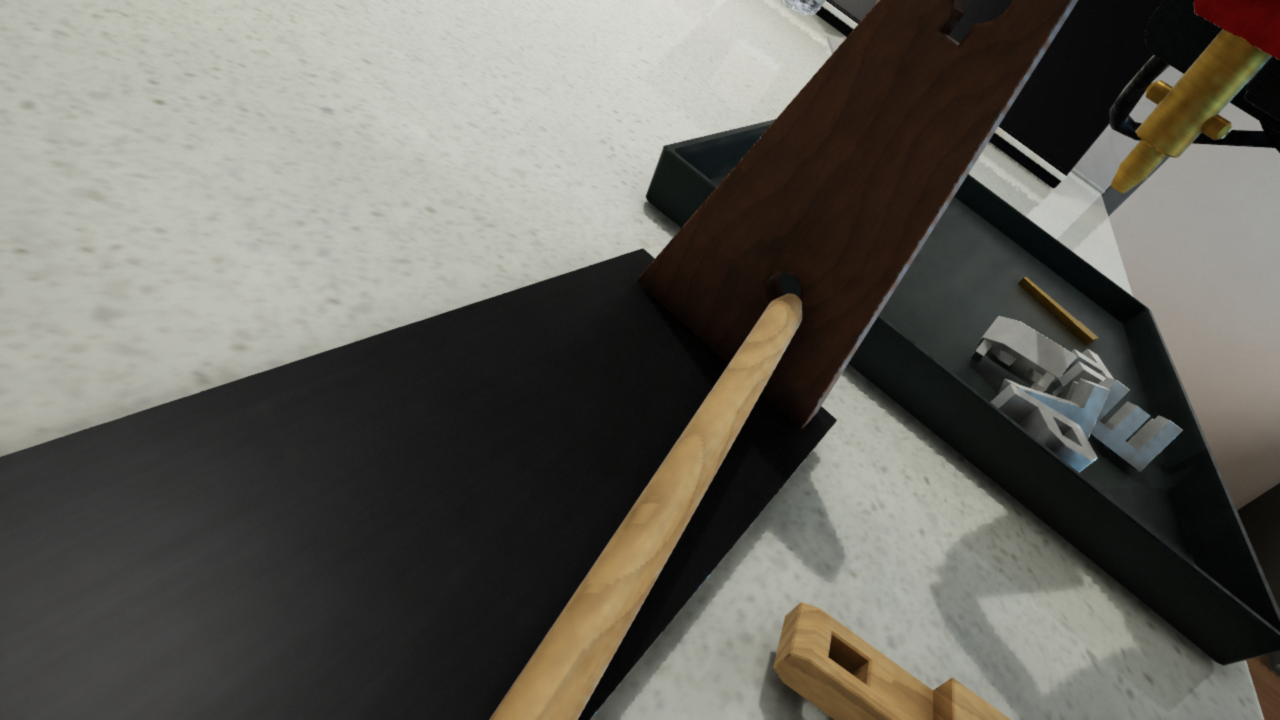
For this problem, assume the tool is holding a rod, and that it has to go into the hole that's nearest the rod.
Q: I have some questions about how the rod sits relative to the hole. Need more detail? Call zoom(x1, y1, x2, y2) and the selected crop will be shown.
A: zoom(730, 250, 870, 390)
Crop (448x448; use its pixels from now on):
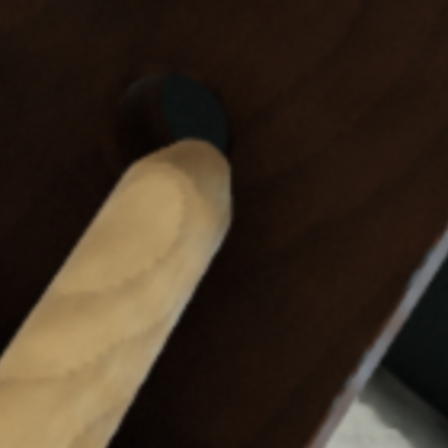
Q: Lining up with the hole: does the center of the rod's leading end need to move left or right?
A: Left
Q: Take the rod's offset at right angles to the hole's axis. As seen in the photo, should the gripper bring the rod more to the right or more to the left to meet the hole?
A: It should bring it more to the left.
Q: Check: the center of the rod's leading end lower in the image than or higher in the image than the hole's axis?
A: Lower
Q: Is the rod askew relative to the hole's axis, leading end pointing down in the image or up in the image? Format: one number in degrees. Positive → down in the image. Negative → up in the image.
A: -10
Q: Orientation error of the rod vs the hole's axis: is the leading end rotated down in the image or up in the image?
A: Up
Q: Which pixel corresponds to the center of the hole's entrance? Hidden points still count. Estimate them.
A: (166, 133)
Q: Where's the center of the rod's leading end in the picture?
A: (194, 172)
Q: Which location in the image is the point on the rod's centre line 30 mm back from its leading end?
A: (75, 365)
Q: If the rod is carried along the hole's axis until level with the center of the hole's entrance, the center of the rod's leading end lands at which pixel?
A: (212, 160)
